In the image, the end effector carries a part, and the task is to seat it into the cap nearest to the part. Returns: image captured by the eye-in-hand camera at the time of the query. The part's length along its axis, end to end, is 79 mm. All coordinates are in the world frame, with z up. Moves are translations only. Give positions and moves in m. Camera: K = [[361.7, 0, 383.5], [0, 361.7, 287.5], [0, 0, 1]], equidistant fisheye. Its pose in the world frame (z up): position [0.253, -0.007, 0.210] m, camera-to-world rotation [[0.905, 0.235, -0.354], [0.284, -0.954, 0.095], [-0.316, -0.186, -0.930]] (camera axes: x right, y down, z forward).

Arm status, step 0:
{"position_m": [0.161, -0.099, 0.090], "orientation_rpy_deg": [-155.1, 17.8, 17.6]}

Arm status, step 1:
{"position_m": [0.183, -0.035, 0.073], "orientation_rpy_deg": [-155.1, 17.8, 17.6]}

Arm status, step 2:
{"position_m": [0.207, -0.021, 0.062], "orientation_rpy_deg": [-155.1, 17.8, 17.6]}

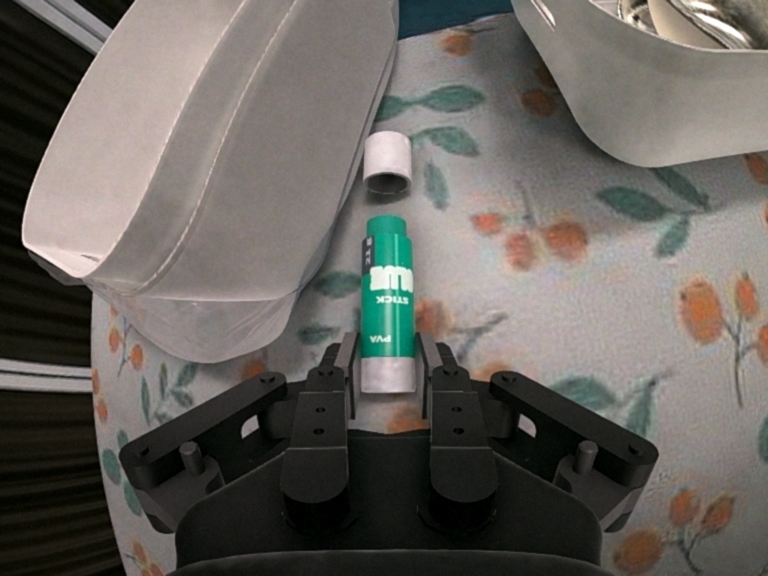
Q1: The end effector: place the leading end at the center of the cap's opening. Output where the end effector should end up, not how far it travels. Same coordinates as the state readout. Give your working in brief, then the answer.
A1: Now at [0.207, -0.021, 0.062]
Move by [-0.005, 0.020, 0.002]
x: 0.207 - 0.005 = 0.202
y: -0.021 + 0.020 = -0.001
z: 0.062 + 0.002 = 0.064
Answer: [0.202, -0.001, 0.064]
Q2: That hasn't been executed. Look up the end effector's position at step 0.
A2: [0.161, -0.099, 0.090]
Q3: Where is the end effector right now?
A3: [0.207, -0.021, 0.062]
